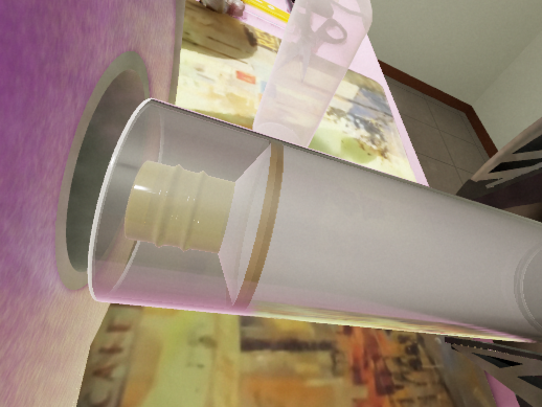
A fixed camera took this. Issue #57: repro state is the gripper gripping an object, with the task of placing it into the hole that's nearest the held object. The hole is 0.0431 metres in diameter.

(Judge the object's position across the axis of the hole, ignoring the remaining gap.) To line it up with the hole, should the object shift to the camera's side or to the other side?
the other side
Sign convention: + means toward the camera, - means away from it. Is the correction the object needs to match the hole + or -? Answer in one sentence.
The correction is -.
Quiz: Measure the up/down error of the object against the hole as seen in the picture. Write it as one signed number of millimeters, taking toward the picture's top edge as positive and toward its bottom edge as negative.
-4.6 mm
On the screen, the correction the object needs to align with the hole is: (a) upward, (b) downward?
(a) upward
